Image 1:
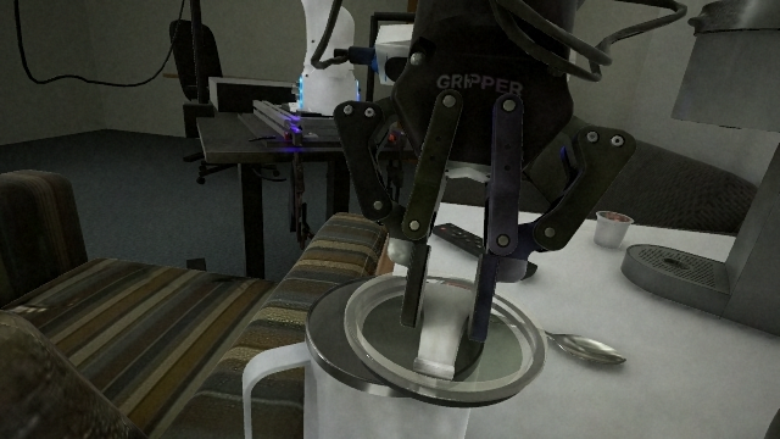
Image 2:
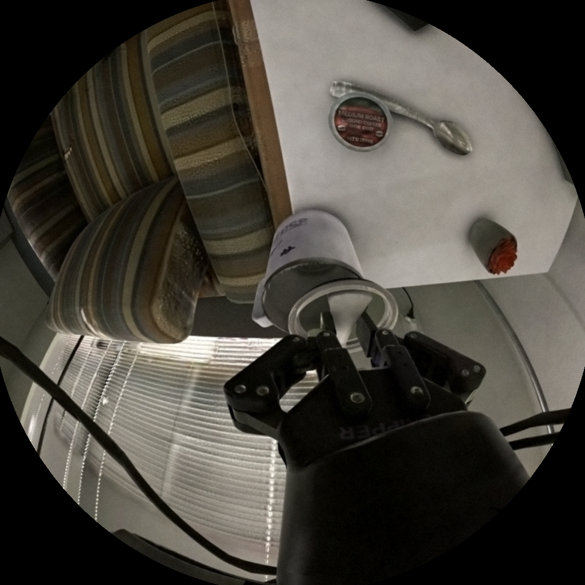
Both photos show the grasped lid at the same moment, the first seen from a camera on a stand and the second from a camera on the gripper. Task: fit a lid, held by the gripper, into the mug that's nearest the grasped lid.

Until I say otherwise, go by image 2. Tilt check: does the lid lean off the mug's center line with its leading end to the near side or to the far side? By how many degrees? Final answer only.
far side, 1 degree
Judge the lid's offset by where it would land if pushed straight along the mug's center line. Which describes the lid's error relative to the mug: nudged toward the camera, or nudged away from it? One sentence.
It's nudged away from the camera.
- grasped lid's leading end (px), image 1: [440, 335]
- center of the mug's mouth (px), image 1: [395, 319]
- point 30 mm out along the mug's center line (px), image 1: [401, 265]
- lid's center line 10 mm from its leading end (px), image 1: [443, 317]
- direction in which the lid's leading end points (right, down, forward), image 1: [-0.09, 0.93, 0.34]
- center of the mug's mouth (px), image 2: [315, 306]
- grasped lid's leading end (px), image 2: [342, 316]
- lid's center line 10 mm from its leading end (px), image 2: [344, 325]
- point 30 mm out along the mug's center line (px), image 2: [316, 338]
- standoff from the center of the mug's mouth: 2.6 mm
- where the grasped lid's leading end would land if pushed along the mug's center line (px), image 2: [342, 313]
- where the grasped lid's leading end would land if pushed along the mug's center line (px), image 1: [440, 340]
